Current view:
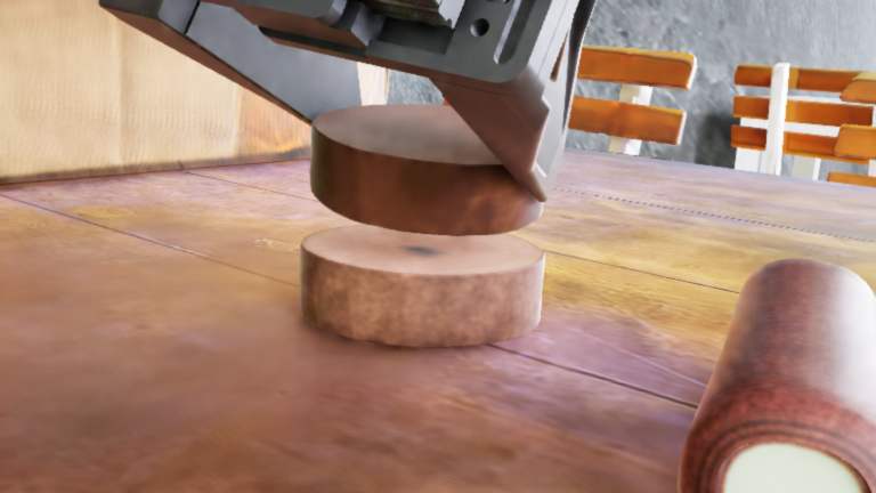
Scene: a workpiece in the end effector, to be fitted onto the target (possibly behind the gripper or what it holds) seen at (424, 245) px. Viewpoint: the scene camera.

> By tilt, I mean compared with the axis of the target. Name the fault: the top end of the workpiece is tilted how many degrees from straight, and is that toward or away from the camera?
8 degrees toward the camera
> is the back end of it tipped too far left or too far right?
right
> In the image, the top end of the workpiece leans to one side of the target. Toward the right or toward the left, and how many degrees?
Toward the right, 2°
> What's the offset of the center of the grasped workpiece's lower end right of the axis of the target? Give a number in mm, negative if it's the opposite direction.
0.5
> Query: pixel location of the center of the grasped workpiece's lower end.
(428, 194)
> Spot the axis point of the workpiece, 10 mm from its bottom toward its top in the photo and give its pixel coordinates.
(432, 159)
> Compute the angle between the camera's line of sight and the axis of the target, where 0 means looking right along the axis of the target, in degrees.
77
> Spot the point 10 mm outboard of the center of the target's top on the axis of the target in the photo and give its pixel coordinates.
(426, 210)
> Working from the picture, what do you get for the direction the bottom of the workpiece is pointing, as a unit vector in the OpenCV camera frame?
[-0.10, 0.93, 0.36]
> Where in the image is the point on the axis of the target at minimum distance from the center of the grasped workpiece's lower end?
(427, 194)
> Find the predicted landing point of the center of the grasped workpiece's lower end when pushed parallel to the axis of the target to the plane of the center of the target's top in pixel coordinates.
(425, 244)
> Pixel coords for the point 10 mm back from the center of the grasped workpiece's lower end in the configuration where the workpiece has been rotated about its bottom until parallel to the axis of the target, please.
(430, 158)
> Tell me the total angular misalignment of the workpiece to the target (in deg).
9
